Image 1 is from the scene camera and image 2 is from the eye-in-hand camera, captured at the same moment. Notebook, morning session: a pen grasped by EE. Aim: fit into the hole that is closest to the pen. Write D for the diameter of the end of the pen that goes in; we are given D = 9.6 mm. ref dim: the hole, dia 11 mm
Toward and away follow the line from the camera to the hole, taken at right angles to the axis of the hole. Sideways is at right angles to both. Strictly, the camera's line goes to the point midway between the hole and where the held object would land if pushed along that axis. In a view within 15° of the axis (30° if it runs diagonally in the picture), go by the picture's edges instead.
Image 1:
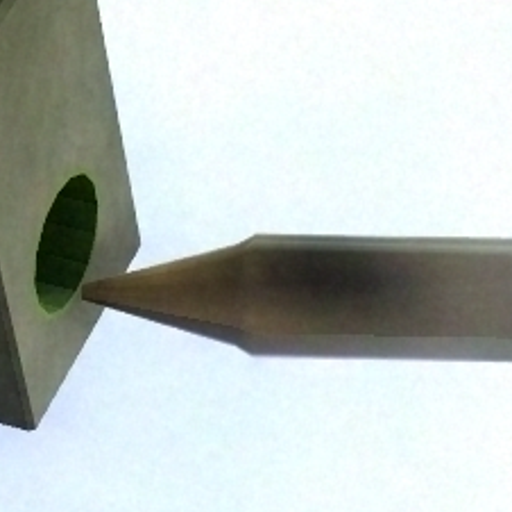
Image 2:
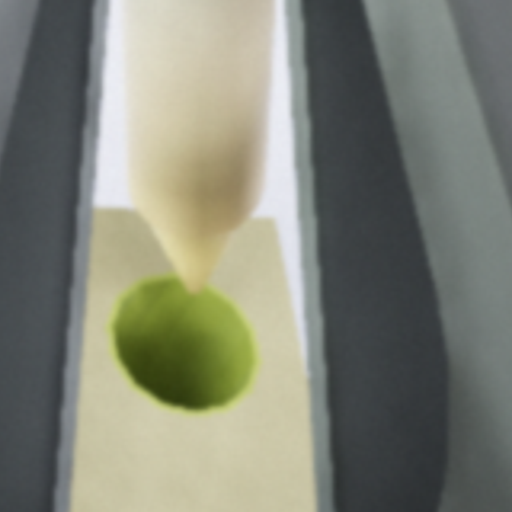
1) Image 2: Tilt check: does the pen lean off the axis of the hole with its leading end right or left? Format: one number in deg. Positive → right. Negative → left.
18
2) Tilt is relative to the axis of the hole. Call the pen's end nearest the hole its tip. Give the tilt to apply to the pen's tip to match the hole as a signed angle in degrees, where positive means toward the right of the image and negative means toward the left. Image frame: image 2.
-18°
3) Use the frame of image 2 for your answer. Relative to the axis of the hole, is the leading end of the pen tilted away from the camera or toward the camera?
away
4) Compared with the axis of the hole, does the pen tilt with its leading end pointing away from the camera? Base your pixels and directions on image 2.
yes
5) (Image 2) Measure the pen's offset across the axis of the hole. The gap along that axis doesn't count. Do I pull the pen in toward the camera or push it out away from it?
Pull it in toward the camera, 3.8 mm.
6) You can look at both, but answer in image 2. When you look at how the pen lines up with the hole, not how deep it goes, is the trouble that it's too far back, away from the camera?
Yes
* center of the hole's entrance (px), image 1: (66, 243)
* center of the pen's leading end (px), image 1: (82, 292)
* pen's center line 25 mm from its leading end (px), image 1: (406, 298)
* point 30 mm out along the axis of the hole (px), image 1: (432, 334)
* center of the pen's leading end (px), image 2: (194, 287)
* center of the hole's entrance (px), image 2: (184, 343)
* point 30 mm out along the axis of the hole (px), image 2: (352, 113)
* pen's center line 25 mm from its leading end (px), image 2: (197, 74)
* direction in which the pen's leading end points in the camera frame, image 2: [-0.09, 0.59, 0.80]
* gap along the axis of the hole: 1.2 mm
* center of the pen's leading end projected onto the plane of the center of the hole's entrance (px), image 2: (189, 295)
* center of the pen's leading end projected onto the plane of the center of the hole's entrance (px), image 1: (68, 288)
